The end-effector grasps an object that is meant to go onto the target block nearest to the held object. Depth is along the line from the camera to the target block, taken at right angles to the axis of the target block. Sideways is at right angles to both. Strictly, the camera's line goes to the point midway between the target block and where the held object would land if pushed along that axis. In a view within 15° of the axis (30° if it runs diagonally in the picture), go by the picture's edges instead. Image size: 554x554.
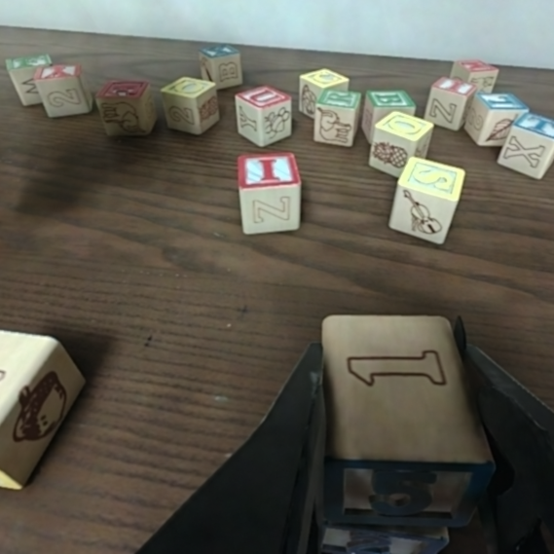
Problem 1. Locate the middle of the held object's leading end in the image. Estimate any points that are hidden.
(385, 445)

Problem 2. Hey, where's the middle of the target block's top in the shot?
(380, 451)

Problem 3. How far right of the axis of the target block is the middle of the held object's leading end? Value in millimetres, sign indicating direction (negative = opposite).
1

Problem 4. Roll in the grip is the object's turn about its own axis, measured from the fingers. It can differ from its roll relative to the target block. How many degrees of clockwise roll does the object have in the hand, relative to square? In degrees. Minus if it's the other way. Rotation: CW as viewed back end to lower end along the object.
-2

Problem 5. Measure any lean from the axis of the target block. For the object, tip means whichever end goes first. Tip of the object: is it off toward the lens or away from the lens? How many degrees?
Toward the lens, 2°

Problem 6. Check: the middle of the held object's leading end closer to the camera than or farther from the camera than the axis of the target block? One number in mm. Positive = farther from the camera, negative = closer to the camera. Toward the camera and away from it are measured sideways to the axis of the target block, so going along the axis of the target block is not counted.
0

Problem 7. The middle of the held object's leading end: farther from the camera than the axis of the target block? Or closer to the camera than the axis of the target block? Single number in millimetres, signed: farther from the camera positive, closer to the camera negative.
0

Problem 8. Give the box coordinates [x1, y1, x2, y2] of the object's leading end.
[324, 384, 465, 528]

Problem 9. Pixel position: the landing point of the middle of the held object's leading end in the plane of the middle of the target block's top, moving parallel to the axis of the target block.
(383, 451)

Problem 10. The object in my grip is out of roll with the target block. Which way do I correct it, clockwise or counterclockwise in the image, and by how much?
Clockwise, by 3°.

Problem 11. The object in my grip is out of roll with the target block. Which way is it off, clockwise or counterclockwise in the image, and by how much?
Counterclockwise, by 3°.

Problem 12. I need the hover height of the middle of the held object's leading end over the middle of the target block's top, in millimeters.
4

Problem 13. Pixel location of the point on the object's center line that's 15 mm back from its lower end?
(389, 413)
